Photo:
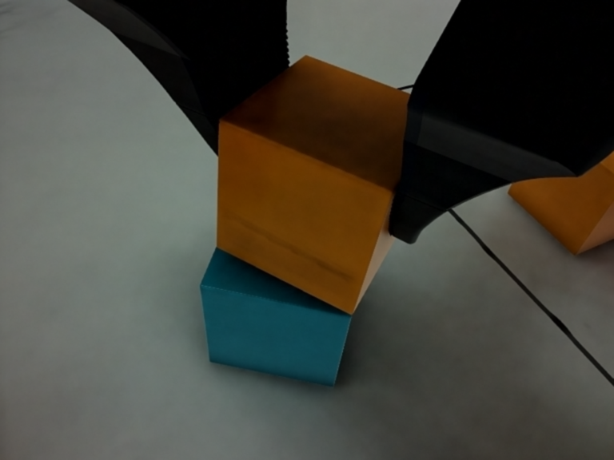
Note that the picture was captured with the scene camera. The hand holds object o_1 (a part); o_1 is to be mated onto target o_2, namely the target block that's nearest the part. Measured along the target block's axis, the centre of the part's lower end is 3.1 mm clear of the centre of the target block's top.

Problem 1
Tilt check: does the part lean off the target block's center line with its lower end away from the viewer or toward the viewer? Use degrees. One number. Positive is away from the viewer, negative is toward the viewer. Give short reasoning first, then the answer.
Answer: If it were straight, the part would be seen about 43° from end-on
It's seen about 46° from end-on
Its rear end leans 46 - 43 = 3° away from the viewer, so its lower end points toward the viewer
Final answer: -3
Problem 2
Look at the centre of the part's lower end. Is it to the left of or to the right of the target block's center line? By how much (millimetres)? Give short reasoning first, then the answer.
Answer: Lower end at x=315, y=235, target block at x=290, y=245
Gap along the axis ≈ 3.1 mm
Pushed straight on, it lands at x=314, y=242
Its miss has a component of 23.5 px to the right
Scale that way ≈ 3.52 px/mm
Offset = 23.5 / 3.52 = 6.7 mm
Final answer: right, 6.7 mm
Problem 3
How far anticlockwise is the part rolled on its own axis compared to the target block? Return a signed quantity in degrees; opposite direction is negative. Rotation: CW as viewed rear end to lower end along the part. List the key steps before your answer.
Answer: Across its lower end, its midline runs from x=254, y=206 to x=380, y=265
Matched to the target block, that would run from x=246, y=219 to x=385, y=251
So it's rolled about 17° clockwise
Final answer: -17
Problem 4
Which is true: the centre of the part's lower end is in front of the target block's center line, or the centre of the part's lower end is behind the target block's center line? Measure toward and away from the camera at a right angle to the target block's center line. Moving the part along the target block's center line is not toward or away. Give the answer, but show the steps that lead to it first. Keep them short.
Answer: Lower end at x=315, y=235, target block at x=290, y=245
Gap along the axis ≈ 3.1 mm
Pushed straight on, it lands at x=314, y=242
Its miss has a component of 5.1 px away from the viewer
Scale that way ≈ 2.63 px/mm
Offset = 5.1 / 2.63 = 1.9 mm
Final answer: behind
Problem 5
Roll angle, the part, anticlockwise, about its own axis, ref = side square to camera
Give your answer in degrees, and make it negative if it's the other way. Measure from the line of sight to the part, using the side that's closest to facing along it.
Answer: -18
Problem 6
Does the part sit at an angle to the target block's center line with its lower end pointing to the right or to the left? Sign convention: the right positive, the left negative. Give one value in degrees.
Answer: -3
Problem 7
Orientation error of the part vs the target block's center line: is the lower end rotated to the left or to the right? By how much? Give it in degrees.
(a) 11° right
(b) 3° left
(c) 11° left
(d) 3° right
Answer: b
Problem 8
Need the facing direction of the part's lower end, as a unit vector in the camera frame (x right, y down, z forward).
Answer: [-0.14, 0.71, 0.69]
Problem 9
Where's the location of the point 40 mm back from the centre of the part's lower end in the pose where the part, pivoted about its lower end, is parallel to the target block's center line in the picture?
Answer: x=331, y=115
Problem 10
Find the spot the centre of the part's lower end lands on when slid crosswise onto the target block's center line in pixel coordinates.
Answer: x=291, y=237
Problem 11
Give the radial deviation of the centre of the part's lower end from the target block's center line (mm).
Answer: 6.9 mm
